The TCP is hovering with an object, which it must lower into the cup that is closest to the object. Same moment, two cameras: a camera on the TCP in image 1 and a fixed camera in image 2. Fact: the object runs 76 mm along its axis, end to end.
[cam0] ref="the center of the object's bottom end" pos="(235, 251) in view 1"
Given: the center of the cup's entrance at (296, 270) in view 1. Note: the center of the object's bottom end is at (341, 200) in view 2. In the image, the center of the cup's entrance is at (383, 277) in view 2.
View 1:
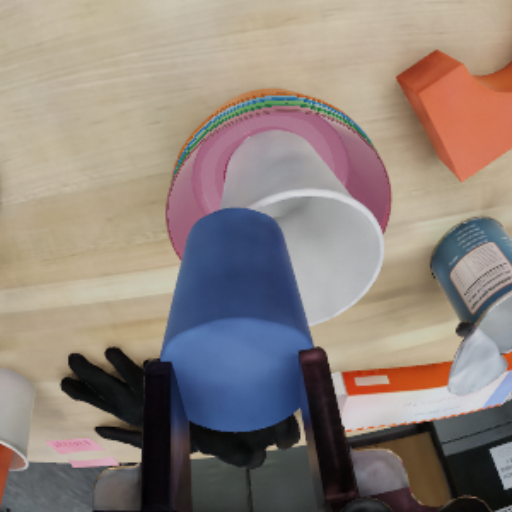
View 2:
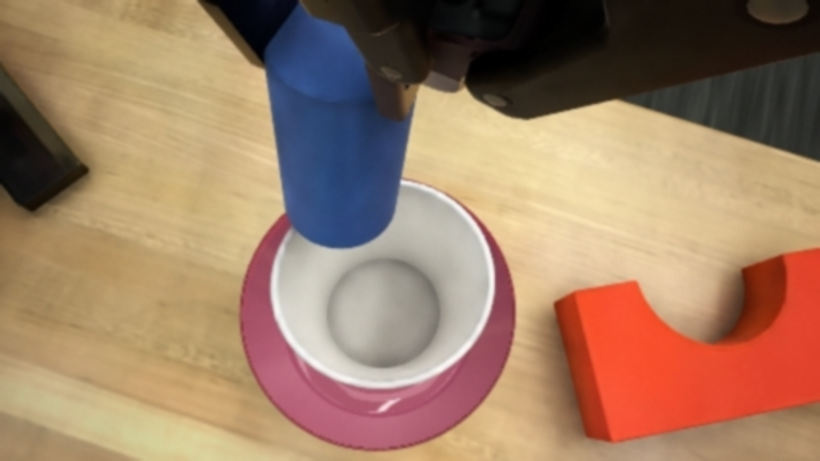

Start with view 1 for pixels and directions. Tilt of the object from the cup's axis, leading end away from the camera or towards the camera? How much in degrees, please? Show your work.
Leading end at (235, 251)
50 mm back along its center line: (240, 323)
If it were straight, that would be at (243, 350)
The difference has a component of 24.0 px towards the camera
At about 2.17 px/mm, that's 24.0 / 2.17 = 11.1 mm
Its rear end leans asin(11.1 / 50) = 13° that way, so its leading end points away from the camera
Final answer: away, 13°
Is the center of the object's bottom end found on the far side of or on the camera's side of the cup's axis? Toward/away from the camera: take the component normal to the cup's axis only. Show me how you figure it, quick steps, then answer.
Leading end at (235, 251), cup at (296, 270)
Gap along the axis ≈ 6.4 mm
Pushed straight in, it lands at (235, 241)
Its miss has a component of 38.0 px towards the camera
Scale that way ≈ 1.85 px/mm
Offset = 38.0 / 1.85 = 20.5 mm
Final answer: camera's side
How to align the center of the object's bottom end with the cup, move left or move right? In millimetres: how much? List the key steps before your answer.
Leading end at (235, 251), cup at (296, 270)
Gap along the axis ≈ 6.4 mm
Pushed straight in, it lands at (235, 241)
Its miss has a component of 55.8 px left
Scale that way ≈ 2.39 px/mm
Offset = 55.8 / 2.39 = 23.3 mm
Final answer: right, 23.3 mm
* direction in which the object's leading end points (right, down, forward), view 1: [-0.07, -0.33, 0.94]
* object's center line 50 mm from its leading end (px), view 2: (345, 110)
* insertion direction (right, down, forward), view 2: [-0.05, 0.28, 0.96]
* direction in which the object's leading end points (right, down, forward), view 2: [-0.13, 0.47, 0.87]
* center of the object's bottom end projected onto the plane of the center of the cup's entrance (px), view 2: (342, 206)
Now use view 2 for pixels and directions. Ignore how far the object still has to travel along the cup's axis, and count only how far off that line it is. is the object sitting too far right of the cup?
no
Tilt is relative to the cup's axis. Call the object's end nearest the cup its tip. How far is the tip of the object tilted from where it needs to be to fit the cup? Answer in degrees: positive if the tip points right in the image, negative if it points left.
-7°
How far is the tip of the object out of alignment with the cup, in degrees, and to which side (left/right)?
7 degrees, left
